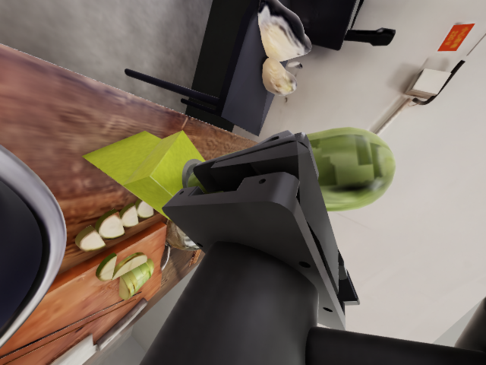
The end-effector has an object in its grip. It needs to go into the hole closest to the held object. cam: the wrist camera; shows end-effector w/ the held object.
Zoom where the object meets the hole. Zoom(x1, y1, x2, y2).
zoom(140, 10, 440, 310)
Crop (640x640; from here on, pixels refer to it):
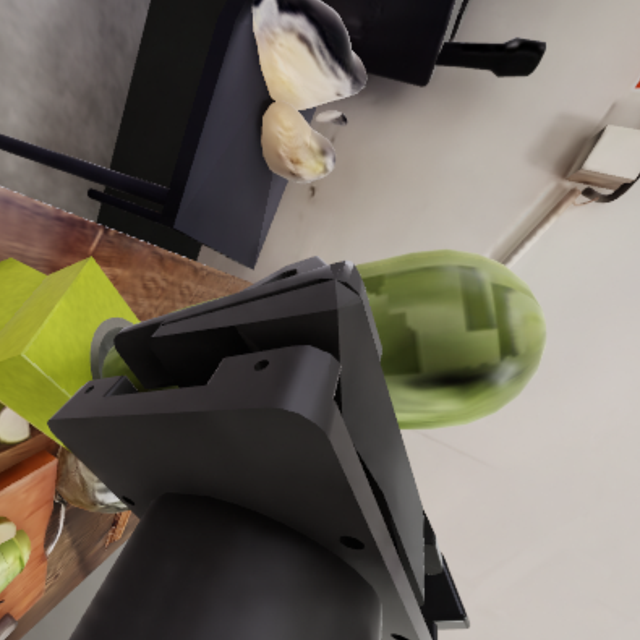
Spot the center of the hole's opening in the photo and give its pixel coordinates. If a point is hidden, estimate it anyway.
(132, 373)
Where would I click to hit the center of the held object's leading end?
(132, 375)
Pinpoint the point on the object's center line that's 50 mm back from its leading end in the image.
(193, 368)
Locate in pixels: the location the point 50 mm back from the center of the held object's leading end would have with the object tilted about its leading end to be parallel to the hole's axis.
(204, 356)
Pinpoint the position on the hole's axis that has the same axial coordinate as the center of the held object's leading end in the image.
(142, 370)
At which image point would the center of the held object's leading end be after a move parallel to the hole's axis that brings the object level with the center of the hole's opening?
(121, 378)
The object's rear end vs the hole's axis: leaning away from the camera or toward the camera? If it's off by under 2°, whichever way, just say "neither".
Toward
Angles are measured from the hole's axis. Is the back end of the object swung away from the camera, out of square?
No
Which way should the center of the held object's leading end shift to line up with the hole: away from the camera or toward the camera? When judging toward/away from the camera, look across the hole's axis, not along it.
Away
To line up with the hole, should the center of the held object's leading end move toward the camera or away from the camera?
Away
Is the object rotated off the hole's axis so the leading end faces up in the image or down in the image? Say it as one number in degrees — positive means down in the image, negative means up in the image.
-5
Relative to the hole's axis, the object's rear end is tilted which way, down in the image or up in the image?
Down
